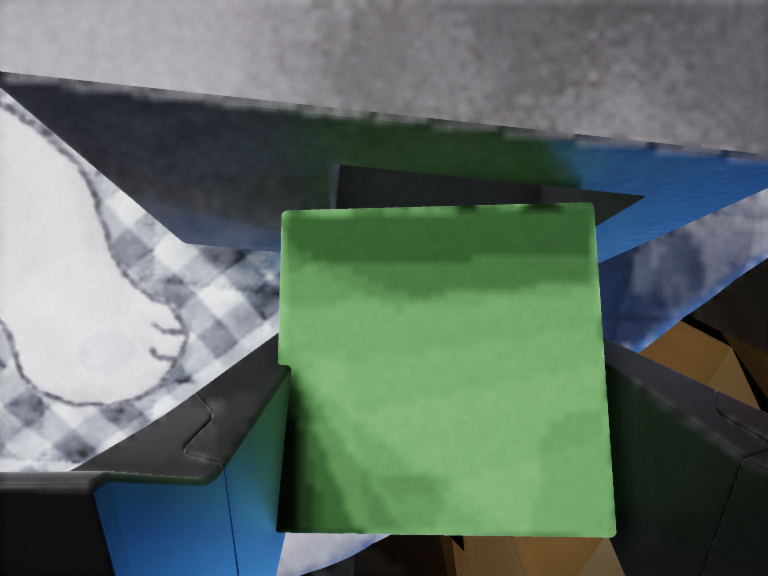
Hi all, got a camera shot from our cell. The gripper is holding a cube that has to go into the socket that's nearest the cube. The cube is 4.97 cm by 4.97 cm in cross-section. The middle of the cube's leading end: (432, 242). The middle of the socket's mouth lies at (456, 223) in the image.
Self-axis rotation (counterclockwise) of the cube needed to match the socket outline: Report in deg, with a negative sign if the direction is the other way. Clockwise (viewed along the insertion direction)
-8
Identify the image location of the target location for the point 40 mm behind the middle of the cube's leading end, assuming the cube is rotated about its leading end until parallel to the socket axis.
(419, 446)
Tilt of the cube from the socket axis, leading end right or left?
left
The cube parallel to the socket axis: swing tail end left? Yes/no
yes
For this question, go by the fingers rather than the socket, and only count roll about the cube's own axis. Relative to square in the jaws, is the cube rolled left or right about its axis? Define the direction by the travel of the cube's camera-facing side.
left
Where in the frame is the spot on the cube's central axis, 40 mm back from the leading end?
(436, 447)
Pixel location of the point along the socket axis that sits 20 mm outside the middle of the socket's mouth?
(451, 321)
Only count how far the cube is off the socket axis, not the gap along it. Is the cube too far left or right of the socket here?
left
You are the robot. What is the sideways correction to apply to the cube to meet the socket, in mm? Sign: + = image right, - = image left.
+4.6 mm
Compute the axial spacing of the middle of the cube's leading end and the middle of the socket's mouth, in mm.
4.4 mm
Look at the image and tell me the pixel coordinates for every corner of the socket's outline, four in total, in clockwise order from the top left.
(326, 163), (647, 196), (537, 261), (332, 241)
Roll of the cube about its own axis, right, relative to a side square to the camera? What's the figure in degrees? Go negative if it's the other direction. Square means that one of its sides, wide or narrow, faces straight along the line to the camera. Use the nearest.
1
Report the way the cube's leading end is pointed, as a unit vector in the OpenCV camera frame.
[-0.01, -0.99, 0.16]
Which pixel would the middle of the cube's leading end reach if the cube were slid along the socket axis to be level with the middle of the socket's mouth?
(434, 221)
